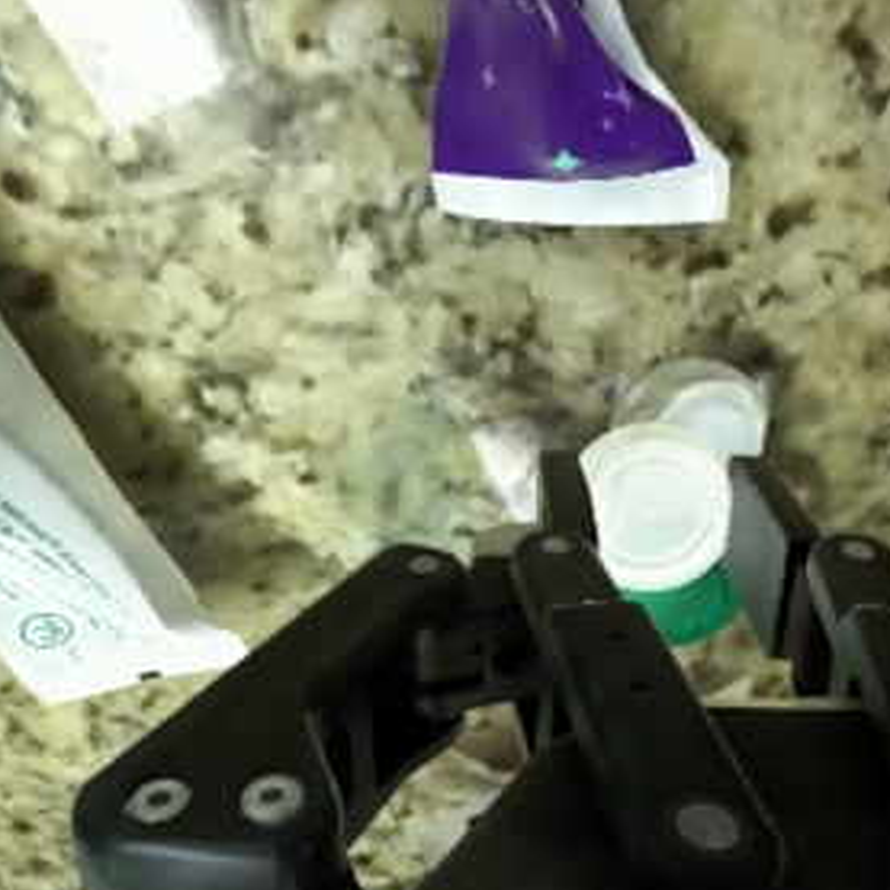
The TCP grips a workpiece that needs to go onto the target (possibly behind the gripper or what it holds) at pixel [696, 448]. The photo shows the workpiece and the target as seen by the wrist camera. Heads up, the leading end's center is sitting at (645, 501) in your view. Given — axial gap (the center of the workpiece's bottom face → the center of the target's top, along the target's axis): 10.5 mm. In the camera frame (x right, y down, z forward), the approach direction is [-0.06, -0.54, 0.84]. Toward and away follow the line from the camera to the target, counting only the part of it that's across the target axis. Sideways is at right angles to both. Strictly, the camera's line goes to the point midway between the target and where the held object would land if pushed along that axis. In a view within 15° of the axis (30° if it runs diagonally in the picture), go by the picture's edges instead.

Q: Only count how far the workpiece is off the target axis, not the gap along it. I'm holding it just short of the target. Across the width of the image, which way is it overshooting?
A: To the left.
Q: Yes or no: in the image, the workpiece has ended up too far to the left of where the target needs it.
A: Yes
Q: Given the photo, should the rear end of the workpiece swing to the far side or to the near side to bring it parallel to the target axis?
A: Far side
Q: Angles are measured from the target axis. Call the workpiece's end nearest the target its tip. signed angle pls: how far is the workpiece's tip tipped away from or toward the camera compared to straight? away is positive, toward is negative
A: +12°
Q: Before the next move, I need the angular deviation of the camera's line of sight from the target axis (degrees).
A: 36
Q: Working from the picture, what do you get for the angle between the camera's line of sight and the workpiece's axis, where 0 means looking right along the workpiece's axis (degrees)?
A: 26
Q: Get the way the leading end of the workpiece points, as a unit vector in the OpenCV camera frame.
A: [0.00, -0.36, 0.93]
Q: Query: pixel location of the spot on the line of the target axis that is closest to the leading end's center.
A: (710, 478)
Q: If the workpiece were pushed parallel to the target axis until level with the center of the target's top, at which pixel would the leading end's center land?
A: (635, 470)
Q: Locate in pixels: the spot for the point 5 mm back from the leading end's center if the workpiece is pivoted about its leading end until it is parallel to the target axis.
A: (650, 516)
